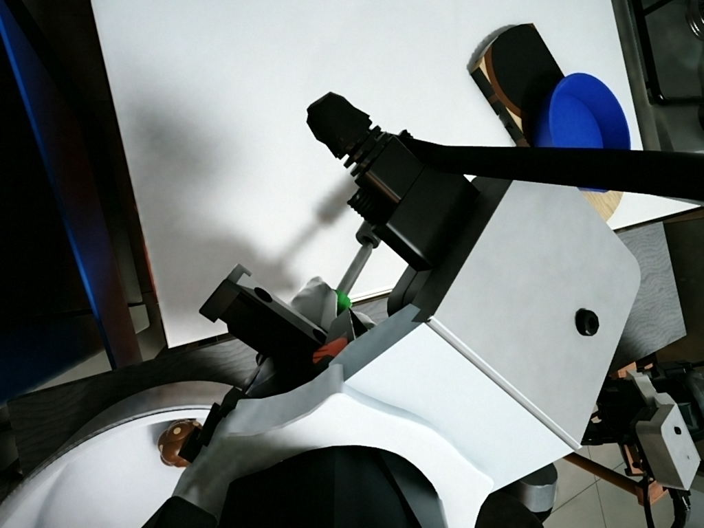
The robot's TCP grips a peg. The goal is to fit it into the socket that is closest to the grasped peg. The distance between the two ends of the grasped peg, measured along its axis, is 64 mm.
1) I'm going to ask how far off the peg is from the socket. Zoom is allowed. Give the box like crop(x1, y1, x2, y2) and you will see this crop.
crop(330, 200, 430, 300)
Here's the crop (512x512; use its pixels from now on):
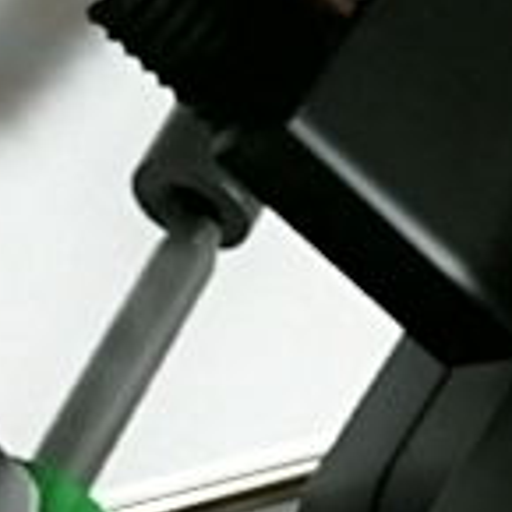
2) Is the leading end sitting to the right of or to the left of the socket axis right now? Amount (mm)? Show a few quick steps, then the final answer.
Leading end at (205, 223), socket at (189, 208)
Gap along the axis ≈ 1.8 mm
Pushed straight in, it lands at (211, 211)
Its miss has a component of 21.5 px to the right
Scale that way ≈ 8.67 px/mm
Offset = 21.5 / 8.67 = 2.5 mm
=> Right, 2.5 mm
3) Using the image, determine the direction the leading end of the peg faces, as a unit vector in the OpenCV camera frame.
[0.45, -0.77, 0.45]
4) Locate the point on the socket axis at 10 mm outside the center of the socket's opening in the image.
(151, 273)
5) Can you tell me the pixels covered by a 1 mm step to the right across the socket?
8.6
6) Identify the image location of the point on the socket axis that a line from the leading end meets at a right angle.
(182, 220)
